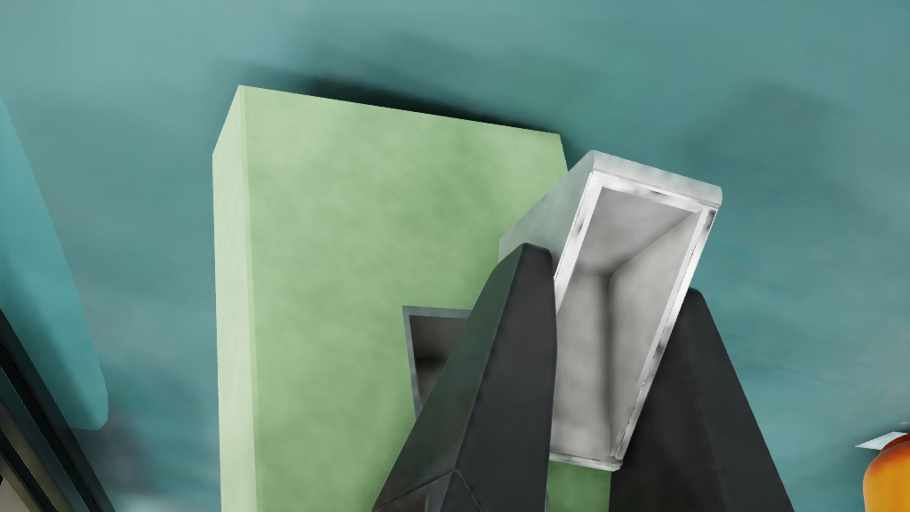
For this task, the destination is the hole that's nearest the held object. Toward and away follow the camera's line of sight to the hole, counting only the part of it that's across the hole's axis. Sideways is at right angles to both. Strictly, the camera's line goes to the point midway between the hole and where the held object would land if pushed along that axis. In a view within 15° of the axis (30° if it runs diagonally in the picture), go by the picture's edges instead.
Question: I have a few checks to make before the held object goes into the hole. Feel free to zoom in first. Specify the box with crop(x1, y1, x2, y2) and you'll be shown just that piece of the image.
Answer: crop(290, 112, 690, 512)
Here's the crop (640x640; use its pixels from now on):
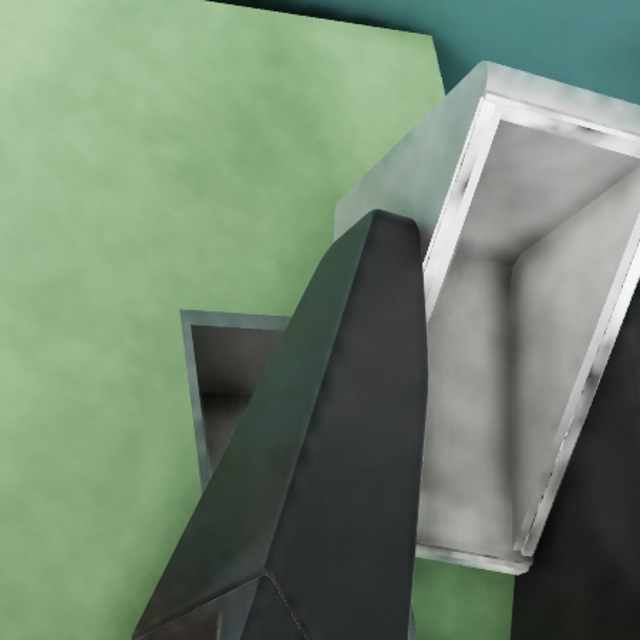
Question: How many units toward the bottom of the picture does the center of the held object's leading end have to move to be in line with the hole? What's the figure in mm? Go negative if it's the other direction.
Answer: -1.6
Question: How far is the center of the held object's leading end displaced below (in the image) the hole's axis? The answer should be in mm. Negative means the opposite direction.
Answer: 1.6
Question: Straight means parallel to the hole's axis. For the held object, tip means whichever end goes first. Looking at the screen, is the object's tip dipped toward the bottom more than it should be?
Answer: No
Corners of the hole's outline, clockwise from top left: (190, 324), (354, 335), (406, 626), (229, 630)
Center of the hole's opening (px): (296, 472)
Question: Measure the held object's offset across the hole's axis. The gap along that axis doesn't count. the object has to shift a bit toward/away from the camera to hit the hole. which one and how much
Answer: away, 1.6 mm
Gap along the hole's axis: 26.8 mm
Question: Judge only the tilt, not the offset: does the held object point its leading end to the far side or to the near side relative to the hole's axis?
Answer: Far side
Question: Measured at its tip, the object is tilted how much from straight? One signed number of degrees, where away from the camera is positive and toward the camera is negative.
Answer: +4.8°
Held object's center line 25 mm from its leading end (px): (578, 279)
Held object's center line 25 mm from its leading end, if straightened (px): (581, 251)
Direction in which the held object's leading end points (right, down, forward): [-0.38, 0.40, 0.83]
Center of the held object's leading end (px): (423, 384)
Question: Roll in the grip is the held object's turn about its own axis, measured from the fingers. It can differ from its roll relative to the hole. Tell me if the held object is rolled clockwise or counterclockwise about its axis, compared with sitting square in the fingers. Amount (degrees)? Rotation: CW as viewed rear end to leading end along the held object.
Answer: Counterclockwise, 0.8 degrees
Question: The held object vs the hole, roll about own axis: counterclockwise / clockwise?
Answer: Clockwise
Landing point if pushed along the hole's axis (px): (296, 492)
